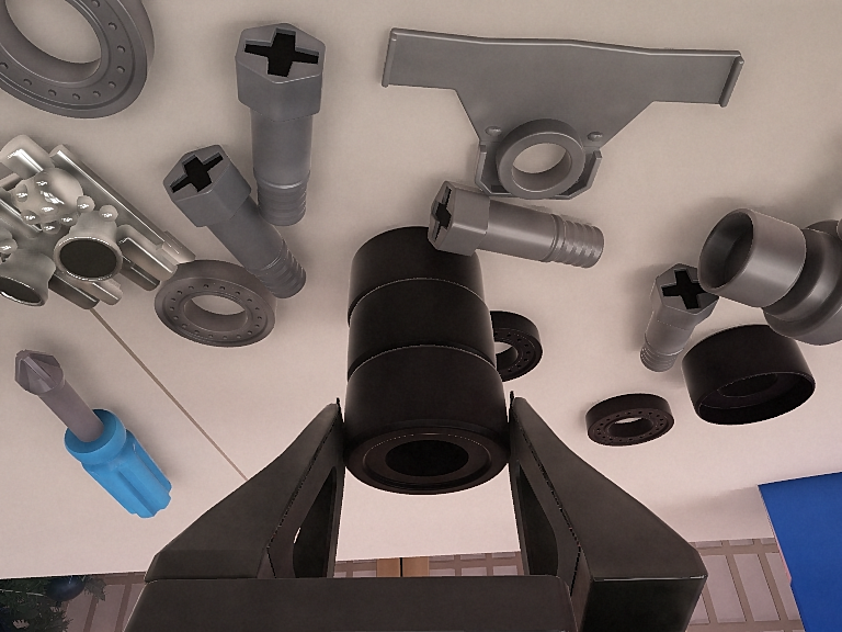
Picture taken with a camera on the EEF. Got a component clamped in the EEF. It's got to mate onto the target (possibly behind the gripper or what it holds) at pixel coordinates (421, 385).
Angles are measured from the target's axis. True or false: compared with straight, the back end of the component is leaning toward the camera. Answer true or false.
true
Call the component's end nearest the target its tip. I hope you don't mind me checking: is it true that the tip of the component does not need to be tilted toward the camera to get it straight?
No
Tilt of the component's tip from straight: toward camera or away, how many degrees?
Away, 2°
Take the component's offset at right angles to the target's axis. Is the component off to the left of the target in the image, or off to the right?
It's off to the right.
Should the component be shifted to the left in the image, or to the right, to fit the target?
It should be shifted to the left.
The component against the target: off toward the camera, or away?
toward the camera
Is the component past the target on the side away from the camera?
No
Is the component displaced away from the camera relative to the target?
No
